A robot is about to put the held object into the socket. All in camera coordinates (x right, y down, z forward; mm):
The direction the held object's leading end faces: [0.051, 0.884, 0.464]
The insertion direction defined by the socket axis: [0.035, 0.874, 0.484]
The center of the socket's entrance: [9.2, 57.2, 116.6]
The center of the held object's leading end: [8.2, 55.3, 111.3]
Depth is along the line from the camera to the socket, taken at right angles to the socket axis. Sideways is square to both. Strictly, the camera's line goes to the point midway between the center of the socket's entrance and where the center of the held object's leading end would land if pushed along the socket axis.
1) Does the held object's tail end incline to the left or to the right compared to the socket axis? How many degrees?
1 degree left
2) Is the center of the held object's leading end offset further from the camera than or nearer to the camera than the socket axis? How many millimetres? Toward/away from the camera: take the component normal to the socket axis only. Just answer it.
3.7 mm nearer
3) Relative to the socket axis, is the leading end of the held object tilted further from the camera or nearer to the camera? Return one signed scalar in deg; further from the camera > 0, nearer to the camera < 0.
-1
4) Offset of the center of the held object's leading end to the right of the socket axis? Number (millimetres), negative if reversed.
-0.6
